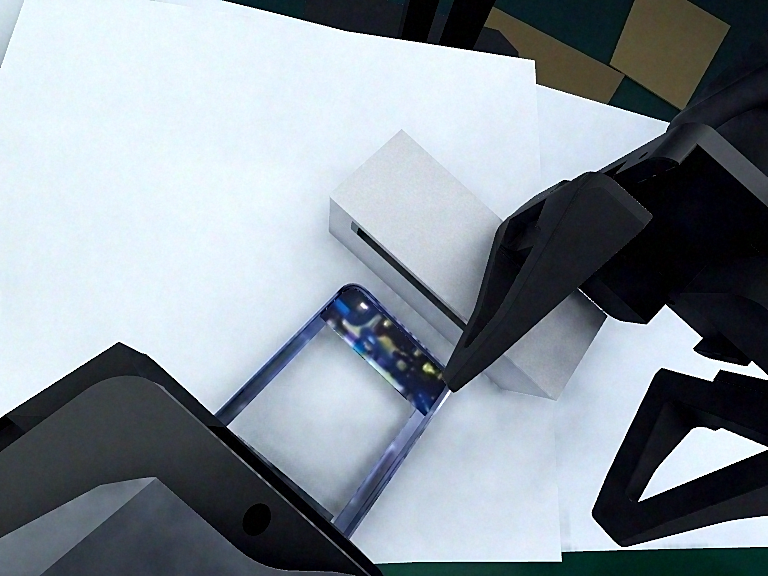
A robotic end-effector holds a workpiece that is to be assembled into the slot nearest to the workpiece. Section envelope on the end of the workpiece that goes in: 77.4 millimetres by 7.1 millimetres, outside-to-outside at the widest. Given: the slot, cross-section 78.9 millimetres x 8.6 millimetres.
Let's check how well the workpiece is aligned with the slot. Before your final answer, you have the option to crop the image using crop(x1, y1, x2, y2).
crop(210, 140, 610, 540)
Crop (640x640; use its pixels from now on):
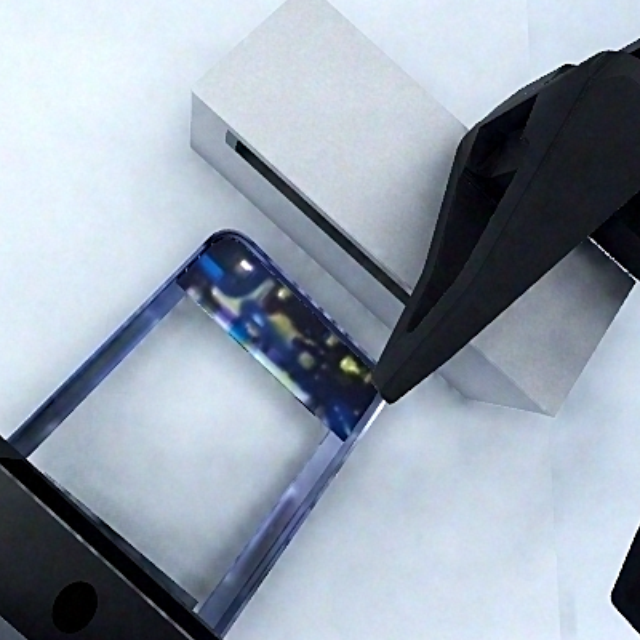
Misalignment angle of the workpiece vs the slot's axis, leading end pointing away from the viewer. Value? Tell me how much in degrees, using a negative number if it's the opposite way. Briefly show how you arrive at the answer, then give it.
If it were straight, the workpiece would be seen about 77° from end-on
It's seen about 72° from end-on
Its back end leans 77 - 72 = 5° toward the viewer, so its leading end points away from the viewer
Answer: 5
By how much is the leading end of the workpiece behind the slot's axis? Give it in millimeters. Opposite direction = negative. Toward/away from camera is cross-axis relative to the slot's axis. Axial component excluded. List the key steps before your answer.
Leading end at (312, 302), slot at (335, 234)
Gap along the axis ≈ 15.0 mm
Pushed straight in, it lands at (340, 268)
Its miss has a component of 22.3 px away from the viewer
Scale that way ≈ 1.05 px/mm
Offset = 22.3 / 1.05 = 21.2 mm
Answer: 21.2
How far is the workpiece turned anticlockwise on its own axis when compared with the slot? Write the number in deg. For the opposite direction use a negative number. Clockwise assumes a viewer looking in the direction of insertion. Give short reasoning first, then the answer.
Across its leading end, its midline runs from (236, 228) to (385, 373)
Matched to the slot, that would run from (234, 230) to (389, 374)
So it's rolled about 5° clockwise
Answer: -5
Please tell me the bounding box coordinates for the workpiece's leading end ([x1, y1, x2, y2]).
[234, 225, 391, 374]
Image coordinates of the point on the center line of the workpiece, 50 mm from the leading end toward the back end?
(206, 428)
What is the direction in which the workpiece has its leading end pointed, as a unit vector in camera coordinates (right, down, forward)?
[0.64, -0.68, 0.36]
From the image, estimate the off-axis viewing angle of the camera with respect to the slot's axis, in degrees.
69 degrees
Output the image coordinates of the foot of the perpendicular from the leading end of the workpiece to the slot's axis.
(302, 272)
